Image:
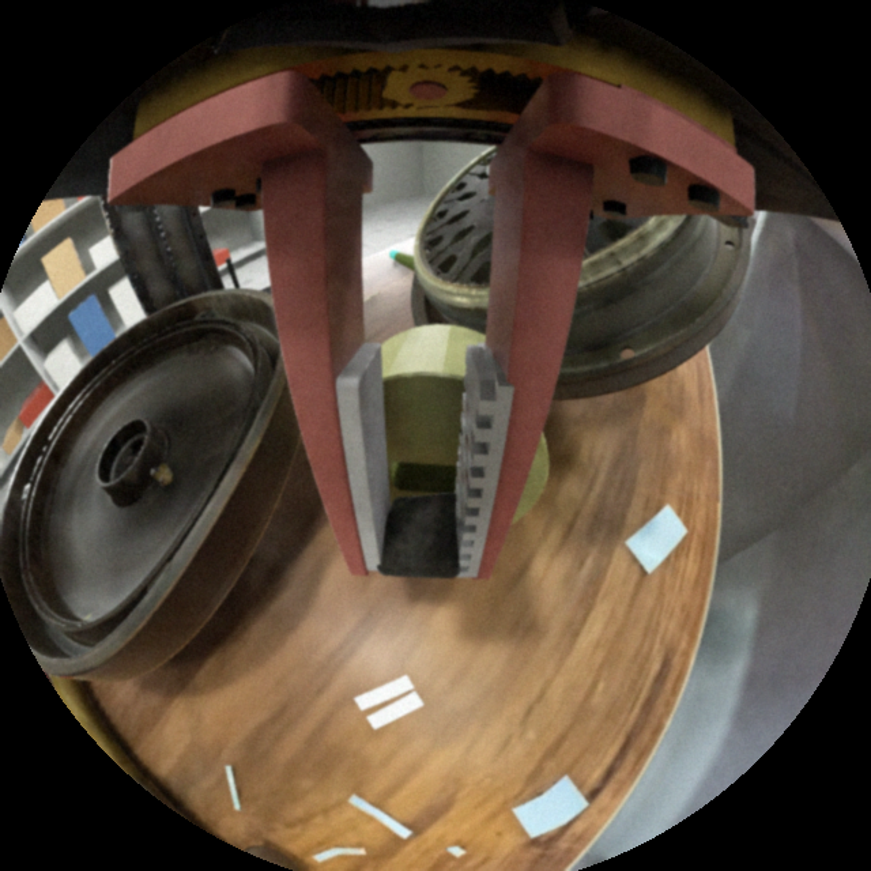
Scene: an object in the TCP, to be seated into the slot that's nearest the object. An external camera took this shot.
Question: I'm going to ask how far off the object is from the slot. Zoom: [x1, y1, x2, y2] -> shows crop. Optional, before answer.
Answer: [310, 410, 510, 610]
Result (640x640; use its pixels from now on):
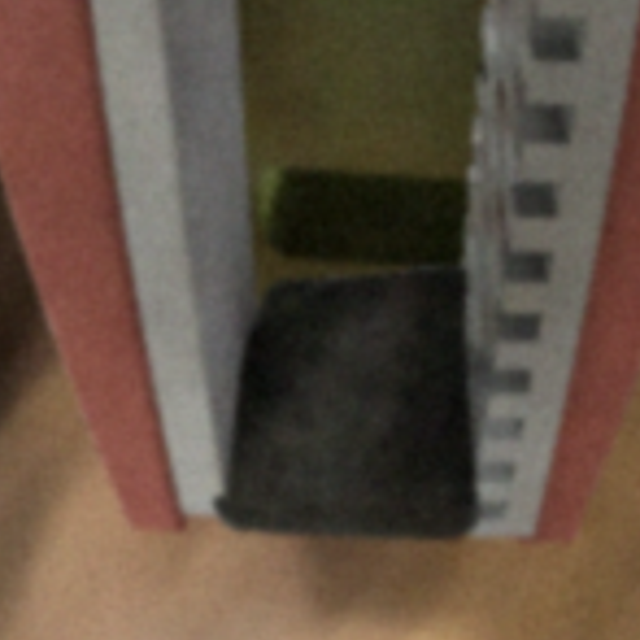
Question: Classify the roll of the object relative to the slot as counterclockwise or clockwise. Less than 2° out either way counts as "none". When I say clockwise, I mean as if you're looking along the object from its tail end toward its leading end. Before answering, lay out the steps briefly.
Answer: Across its leading end, its midline runs from (269, 286) to (476, 281)
Matched to the slot, that would run from (267, 276) to (476, 292)
So it's rolled about 8° counterclockwise
Answer: Counterclockwise
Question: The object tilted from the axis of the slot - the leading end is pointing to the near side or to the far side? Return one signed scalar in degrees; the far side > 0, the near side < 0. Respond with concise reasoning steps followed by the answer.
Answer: If it were straight, the object would be seen about 49° from end-on
It's seen about 44° from end-on
Its tail end leans 49 - 44 = 5° to the near side, so its leading end points to the far side
Answer: 5
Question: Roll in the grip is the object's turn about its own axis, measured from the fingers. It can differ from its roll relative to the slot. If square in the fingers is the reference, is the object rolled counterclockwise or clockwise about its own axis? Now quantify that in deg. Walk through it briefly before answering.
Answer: Across its leading end, its midline runs from (269, 286) to (476, 281)
Square in the fingers, that would run from (267, 275) to (476, 293)
So it's rolled about 9° counterclockwise
Answer: 9° counterclockwise
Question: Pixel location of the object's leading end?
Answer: (371, 284)
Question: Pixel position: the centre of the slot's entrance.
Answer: (389, 222)
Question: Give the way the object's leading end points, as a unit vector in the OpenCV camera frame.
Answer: [0.08, -0.53, 0.84]
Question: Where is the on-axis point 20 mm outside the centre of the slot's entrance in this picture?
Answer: (359, 429)
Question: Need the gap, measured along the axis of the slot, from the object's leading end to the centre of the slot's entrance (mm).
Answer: 8.2
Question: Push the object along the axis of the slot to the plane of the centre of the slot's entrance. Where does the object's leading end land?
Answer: (383, 207)
